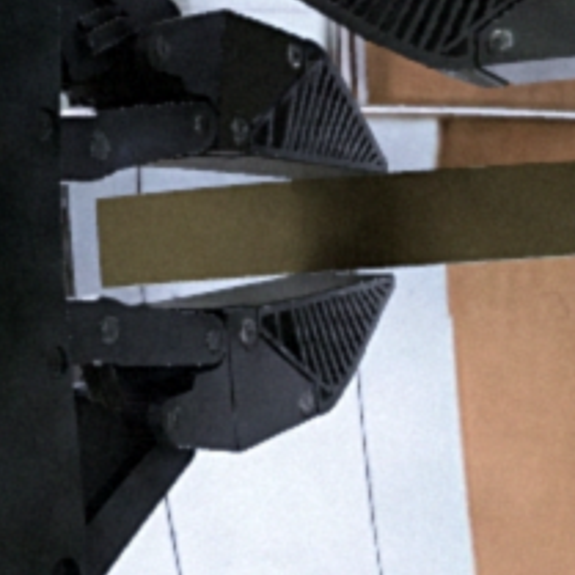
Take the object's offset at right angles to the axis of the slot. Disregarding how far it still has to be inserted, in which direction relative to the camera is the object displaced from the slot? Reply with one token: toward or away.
away
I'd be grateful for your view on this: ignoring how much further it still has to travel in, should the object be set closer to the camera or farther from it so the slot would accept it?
closer
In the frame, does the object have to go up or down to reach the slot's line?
It has to go down in the frame.
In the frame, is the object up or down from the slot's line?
It's up from the line in the frame.
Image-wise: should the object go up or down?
Down
